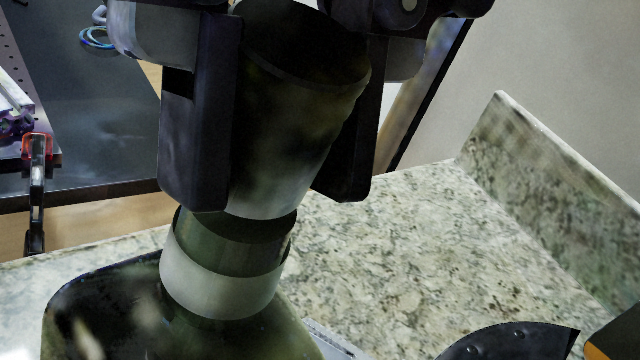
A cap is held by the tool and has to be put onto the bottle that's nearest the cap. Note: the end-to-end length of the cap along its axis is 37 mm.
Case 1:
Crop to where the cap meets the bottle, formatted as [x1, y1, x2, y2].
[80, 0, 420, 340]
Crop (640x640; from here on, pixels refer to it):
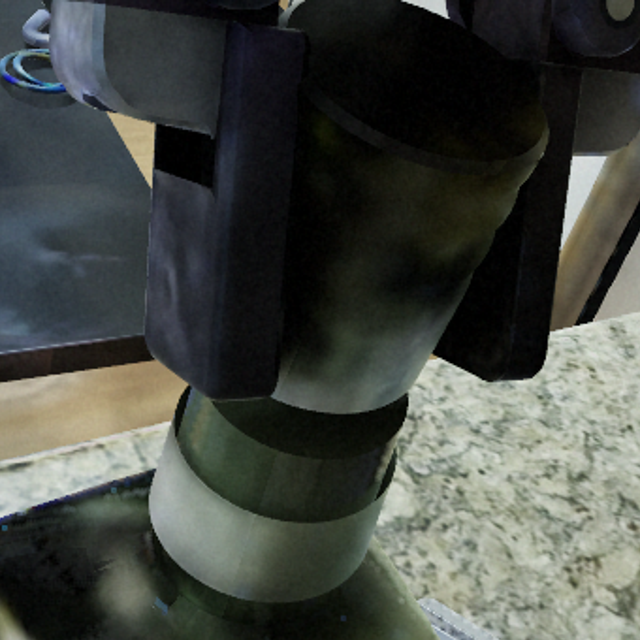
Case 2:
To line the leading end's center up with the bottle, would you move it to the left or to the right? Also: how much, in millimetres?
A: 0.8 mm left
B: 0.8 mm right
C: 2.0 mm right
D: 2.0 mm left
C
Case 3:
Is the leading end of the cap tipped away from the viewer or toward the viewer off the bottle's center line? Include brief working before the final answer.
If it were straight, the cap would be seen about 51° from end-on
It's seen about 49° from end-on
Its upper end leans 51 - 49 = 2° toward the viewer, so its leading end points away from the viewer
Final answer: away
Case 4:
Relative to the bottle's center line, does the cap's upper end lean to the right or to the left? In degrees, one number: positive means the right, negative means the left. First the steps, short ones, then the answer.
Leading end at (310, 318)
30 mm back along its center line: (394, 127)
If it were straight, that would be at (375, 114)
The difference has a component of 22.3 px to the right
At about 9.27 px/mm, that's 22.3 / 9.27 = 2.4 mm
Its upper end leans asin(2.4 / 30) = 5° that way, so its leading end points to the left
Final answer: 5
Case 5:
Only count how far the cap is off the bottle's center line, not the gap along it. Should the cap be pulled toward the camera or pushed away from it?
pulled
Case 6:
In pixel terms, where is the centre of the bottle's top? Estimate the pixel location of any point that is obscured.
(306, 379)
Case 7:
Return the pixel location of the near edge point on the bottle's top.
(283, 453)
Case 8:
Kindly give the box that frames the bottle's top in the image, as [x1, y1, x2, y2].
[199, 308, 408, 459]
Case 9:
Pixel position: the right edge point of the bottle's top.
(408, 411)
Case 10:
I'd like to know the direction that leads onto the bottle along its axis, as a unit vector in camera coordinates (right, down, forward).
[-0.31, 0.73, 0.61]
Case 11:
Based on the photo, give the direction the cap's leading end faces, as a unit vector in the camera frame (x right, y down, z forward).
[-0.38, 0.68, 0.63]
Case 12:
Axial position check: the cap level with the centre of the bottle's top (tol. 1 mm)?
no
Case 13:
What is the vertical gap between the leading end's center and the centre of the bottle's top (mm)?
8.8 mm
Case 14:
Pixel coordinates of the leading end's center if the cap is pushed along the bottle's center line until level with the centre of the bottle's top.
(294, 368)
